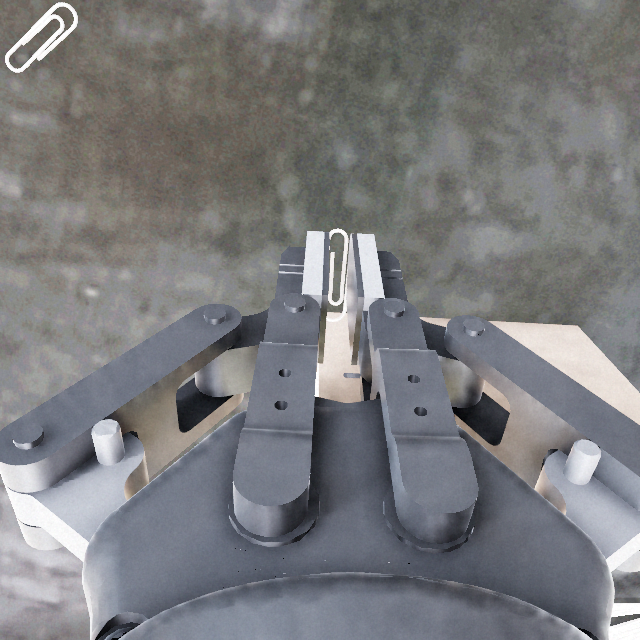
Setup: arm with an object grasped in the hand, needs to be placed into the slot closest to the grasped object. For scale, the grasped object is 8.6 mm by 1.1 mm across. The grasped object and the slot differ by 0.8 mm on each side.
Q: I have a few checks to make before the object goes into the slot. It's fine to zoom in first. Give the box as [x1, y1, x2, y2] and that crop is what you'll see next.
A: [250, 190, 490, 430]
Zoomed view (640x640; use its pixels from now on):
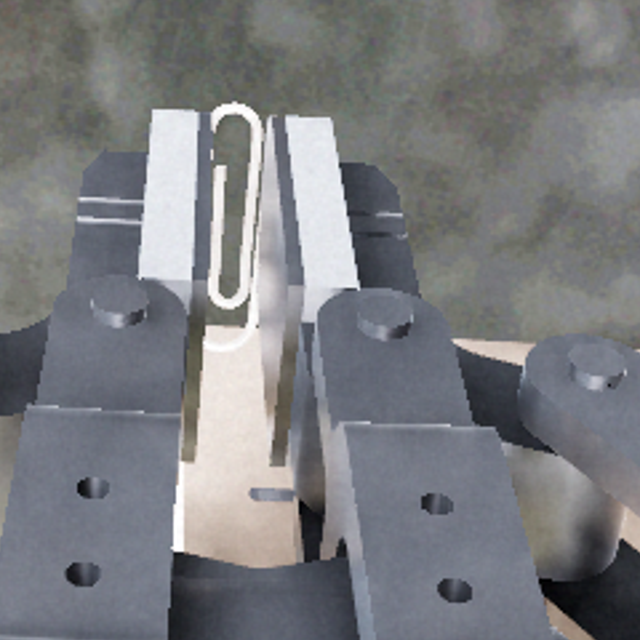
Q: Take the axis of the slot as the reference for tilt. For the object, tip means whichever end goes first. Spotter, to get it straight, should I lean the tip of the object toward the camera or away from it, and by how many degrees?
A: Away from the camera, 11.6°
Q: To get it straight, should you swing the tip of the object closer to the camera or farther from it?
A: farther
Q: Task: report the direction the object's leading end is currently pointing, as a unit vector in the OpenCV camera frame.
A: [-0.08, 0.97, 0.22]
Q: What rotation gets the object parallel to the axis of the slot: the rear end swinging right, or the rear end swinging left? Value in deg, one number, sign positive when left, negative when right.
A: 0.5
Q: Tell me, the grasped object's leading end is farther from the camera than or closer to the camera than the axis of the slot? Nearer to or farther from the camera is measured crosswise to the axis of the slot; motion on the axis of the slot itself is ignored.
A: farther
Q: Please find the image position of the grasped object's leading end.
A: [219, 351]
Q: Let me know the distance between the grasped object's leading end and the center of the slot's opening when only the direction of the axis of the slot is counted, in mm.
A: 13.2 mm
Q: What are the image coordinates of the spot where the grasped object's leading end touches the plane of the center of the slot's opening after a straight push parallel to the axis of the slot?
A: [211, 451]
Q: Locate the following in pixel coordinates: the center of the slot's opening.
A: [299, 496]
